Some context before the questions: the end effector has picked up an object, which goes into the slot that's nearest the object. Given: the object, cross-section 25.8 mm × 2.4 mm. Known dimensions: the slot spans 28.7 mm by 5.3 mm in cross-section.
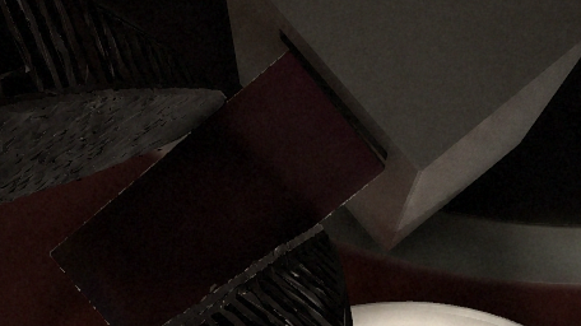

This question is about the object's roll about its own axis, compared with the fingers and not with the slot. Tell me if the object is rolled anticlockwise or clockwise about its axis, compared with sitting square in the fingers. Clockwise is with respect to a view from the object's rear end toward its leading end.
Clockwise

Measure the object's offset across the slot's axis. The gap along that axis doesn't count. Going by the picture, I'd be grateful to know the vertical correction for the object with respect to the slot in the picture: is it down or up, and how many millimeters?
Up, 3 mm

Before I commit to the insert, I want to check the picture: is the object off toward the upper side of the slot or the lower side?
It's off toward the lower side in the picture.

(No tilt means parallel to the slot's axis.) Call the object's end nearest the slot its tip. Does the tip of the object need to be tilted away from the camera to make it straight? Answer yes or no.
yes

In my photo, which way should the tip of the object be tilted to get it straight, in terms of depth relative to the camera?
Away from the camera

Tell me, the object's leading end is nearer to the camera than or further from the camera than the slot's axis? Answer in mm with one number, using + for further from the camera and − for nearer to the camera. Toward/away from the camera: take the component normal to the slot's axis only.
-5

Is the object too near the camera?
Yes

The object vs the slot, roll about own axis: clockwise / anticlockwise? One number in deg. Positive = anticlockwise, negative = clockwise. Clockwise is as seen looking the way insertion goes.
-14
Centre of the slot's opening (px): (332, 94)
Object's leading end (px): (339, 108)
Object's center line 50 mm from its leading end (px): (119, 288)
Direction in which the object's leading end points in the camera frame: [0.77, -0.61, -0.19]
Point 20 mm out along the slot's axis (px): (242, 166)
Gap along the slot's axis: 2 mm
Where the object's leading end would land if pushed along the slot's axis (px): (347, 102)
